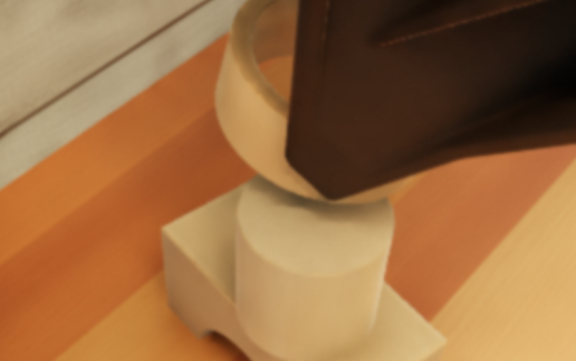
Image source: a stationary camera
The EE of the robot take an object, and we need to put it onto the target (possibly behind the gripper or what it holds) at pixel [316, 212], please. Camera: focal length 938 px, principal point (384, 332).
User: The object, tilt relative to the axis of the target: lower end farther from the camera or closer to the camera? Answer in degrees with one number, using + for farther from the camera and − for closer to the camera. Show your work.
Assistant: Lower end at (322, 120)
10 mm back along its center line: (337, 80)
If it were straight, that would be at (327, 77)
The difference has a component of 0.9 px closer to the camera
At about 3.71 px/mm, that's 0.9 / 3.71 = 0.2 mm
Its back end leans asin(0.2 / 10) = 1° that way, so its lower end points farther from the camera
Answer: 1
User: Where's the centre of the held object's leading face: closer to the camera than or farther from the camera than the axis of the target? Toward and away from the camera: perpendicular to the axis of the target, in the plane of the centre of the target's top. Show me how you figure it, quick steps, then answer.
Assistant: Lower end at (322, 120), target at (316, 212)
Gap along the axis ≈ 7.0 mm
Pushed straight on, it lands at (319, 147)
Its miss has a component of 65.1 px farther from the camera
Scale that way ≈ 3.86 px/mm
Offset = 65.1 / 3.86 = 16.9 mm
Answer: farther
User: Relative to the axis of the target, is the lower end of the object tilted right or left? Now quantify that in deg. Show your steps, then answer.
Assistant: Lower end at (322, 120)
10 mm back along its center line: (337, 80)
If it were straight, that would be at (327, 77)
The difference has a component of 10.9 px right
At about 5.65 px/mm, that's 10.9 / 5.65 = 1.9 mm
Its back end leans asin(1.9 / 10) = 11° that way, so its lower end points left
Answer: left, 11°
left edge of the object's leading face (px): (215, 90)
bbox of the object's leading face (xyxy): [214, 43, 423, 205]
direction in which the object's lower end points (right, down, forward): [-0.32, 0.52, 0.79]
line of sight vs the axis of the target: 43°
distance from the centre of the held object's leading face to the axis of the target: 16.9 mm
